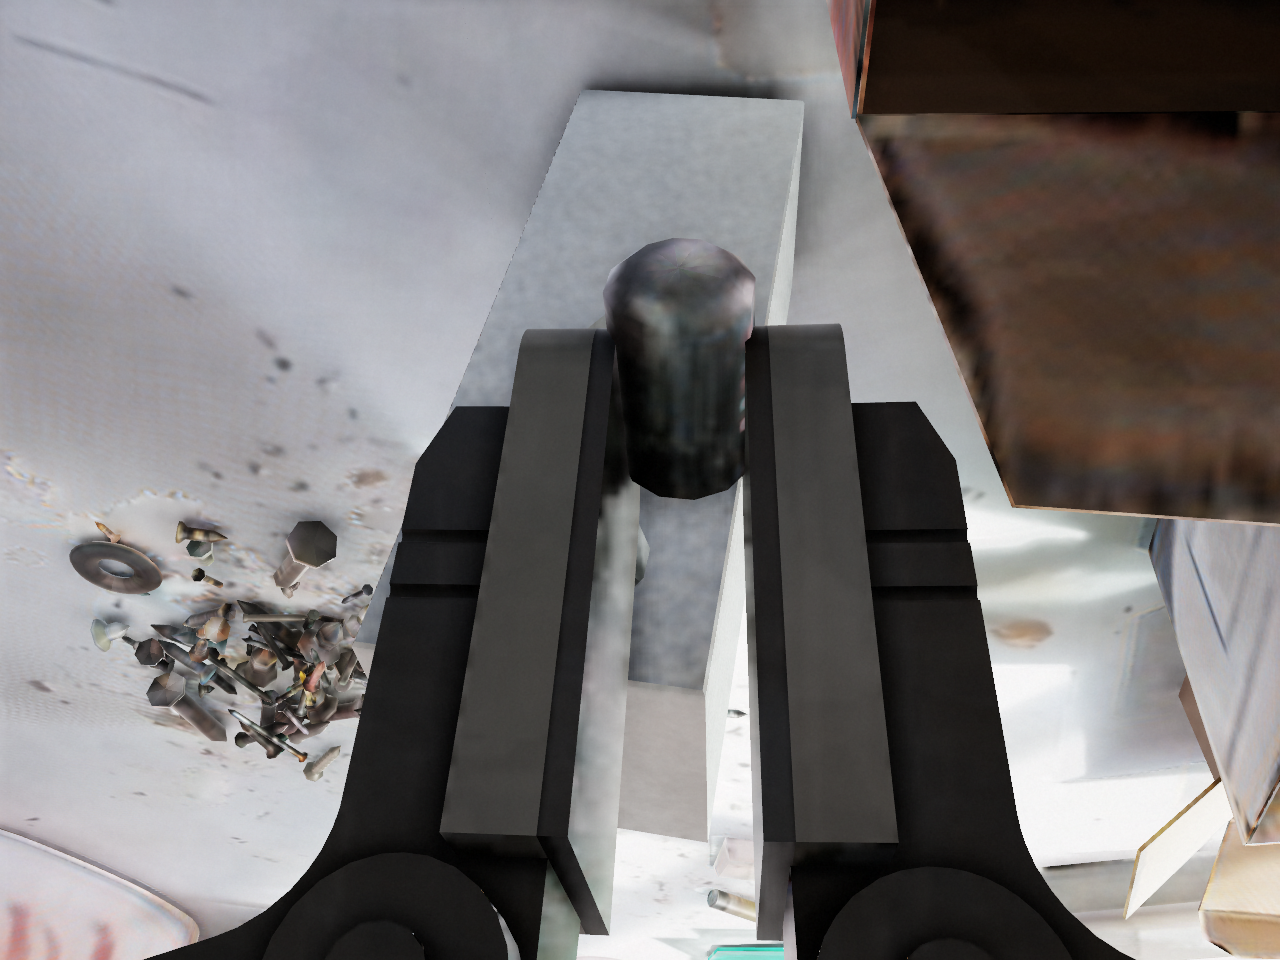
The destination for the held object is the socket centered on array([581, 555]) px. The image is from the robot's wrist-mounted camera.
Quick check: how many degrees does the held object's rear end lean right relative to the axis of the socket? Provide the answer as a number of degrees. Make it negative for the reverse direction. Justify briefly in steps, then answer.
Leading end at [687, 451]
10 mm back along its center line: [682, 351]
If it were straight, that would be at [684, 358]
The difference has a component of 0.9 px left
At about 14.07 px/mm, that's 0.9 / 14.07 = 0.1 mm
Its rear end leans asin(0.1 / 10) = 1° that way, so its leading end points right
Answer: -1
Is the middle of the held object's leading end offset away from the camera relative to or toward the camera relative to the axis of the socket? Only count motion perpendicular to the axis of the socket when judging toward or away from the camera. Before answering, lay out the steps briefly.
Leading end at [687, 451], socket at [581, 555]
Gap along the axis ≈ 17.1 mm
Pushed straight in, it lands at [691, 576]
Its miss has a component of 32.4 px toward the camera
Scale that way ≈ 8.96 px/mm
Offset = 32.4 / 8.96 = 3.6 mm
Answer: Toward
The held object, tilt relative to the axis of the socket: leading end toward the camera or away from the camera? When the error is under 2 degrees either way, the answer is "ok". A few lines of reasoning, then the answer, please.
If it were straight, the held object would be seen about 41° from end-on
It's seen about 45° from end-on
Its rear end leans 45 - 41 = 4° away from the camera, so its leading end points toward the camera
Answer: Toward
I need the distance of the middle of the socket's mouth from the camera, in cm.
9.9 cm
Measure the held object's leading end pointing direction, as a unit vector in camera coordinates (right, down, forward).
[0.07, 0.69, 0.72]
